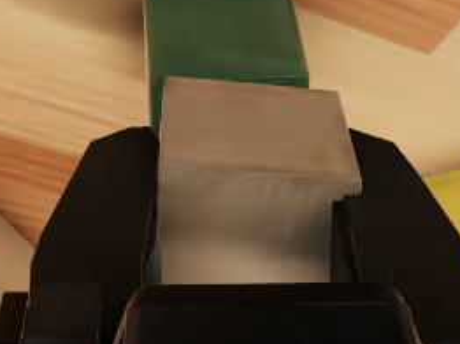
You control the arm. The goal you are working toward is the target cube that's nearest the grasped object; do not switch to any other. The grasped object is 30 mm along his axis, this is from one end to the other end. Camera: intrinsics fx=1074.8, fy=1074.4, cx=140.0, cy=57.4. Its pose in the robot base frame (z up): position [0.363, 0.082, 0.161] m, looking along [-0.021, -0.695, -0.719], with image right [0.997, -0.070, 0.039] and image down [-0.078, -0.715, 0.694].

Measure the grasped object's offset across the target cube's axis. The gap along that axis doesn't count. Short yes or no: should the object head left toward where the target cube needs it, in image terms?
Yes

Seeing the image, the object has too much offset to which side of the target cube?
The right

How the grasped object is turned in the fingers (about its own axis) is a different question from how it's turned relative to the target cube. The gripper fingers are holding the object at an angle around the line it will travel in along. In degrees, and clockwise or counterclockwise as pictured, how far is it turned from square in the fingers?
7 degrees, clockwise

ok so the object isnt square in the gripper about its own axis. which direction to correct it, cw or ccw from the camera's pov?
ccw

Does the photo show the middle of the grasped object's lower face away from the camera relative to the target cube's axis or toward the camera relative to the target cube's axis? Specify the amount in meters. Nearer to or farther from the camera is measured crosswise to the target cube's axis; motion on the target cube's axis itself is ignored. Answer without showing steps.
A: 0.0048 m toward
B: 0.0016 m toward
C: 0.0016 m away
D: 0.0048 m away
A

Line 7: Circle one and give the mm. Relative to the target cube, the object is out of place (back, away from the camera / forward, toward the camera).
Forward, toward the camera, 4.8 mm

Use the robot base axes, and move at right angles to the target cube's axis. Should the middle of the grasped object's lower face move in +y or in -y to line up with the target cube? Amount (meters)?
0.0049 m -y

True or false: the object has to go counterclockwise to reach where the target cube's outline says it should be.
True.

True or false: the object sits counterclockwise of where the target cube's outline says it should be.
False.

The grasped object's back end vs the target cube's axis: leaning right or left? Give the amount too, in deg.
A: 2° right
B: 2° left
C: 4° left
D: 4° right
B

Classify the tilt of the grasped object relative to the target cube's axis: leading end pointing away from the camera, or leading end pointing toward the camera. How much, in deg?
20° away

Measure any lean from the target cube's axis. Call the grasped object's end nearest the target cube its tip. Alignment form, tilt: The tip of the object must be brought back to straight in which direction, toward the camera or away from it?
The tip must be brought back 20° toward the camera.

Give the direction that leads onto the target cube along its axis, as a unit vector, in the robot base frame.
[0.00, 0.00, -1.00]

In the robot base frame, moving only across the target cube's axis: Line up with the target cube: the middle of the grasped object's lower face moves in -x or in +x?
-x

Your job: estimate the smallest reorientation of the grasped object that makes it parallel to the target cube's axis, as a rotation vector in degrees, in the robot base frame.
[19, 4, 0]

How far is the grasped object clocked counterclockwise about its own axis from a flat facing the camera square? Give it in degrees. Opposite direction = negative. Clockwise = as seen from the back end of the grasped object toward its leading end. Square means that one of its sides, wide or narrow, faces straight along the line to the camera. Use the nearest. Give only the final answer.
-11

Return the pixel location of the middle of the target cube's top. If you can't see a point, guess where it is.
(228, 136)

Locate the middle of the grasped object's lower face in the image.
(242, 154)

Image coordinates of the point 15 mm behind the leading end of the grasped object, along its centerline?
(245, 200)

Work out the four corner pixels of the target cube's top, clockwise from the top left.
(149, 85), (311, 77), (299, 182), (153, 189)

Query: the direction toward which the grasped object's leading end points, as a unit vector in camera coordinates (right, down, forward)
[0.05, -0.42, 0.91]
